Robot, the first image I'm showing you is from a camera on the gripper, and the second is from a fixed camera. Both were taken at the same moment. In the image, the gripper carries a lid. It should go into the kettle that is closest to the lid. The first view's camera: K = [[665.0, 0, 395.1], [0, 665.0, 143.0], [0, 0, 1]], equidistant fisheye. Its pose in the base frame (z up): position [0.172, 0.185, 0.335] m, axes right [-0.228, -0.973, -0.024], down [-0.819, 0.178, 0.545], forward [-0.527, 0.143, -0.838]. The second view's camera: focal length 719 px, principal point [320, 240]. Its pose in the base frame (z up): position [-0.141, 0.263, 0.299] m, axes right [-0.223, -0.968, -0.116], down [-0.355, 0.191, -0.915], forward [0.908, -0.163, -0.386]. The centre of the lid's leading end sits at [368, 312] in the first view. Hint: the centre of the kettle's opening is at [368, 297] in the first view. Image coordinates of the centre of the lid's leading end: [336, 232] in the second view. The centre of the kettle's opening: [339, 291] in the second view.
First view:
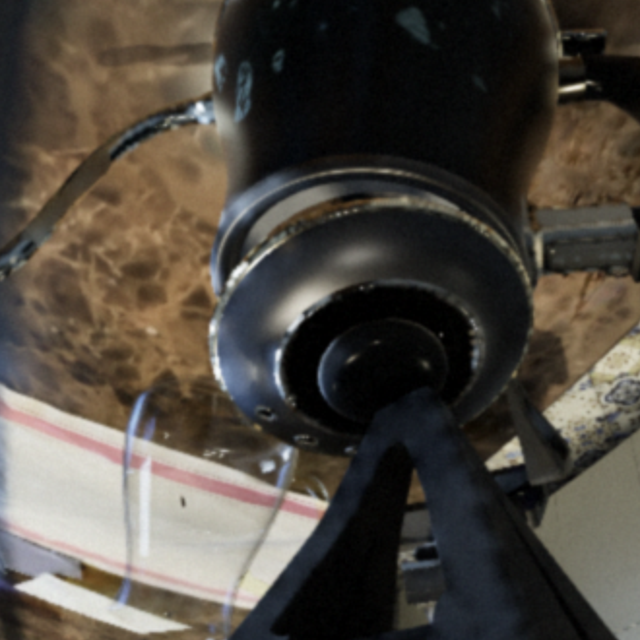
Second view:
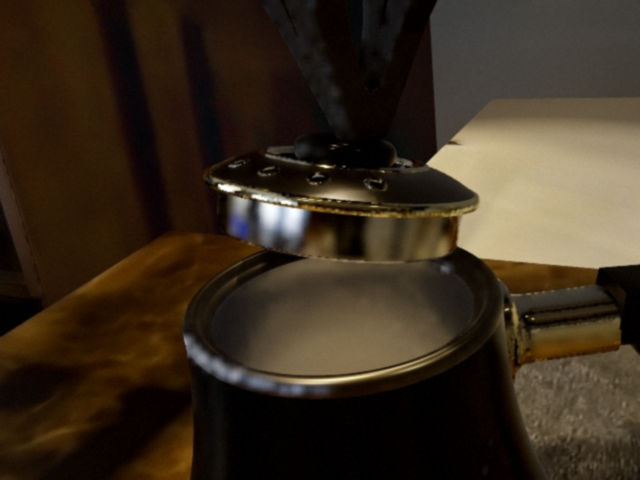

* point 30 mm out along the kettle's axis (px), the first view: [362, 382]
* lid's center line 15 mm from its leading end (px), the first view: [377, 348]
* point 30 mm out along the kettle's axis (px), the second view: [328, 193]
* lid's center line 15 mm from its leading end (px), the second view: [341, 182]
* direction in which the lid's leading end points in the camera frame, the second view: [-0.09, 0.97, 0.21]
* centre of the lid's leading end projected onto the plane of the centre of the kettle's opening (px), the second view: [341, 276]
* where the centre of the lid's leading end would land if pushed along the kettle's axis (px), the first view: [370, 273]

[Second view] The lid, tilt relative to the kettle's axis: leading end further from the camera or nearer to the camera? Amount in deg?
10.3° nearer

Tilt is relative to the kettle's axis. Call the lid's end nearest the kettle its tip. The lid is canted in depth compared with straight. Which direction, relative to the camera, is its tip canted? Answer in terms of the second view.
Toward the camera

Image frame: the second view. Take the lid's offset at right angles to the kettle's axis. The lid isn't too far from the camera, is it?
Yes, it is.

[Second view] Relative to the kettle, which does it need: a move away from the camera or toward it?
toward

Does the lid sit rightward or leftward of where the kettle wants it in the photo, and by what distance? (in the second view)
Rightward, 1 mm

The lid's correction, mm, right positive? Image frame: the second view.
-1 mm

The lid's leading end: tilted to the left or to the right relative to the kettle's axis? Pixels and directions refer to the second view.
left

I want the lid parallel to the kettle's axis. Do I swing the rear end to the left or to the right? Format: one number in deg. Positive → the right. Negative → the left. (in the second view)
-12.1

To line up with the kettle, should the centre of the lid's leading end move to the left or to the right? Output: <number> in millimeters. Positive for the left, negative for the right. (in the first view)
0

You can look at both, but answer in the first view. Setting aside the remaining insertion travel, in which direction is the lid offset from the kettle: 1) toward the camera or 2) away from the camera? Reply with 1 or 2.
1
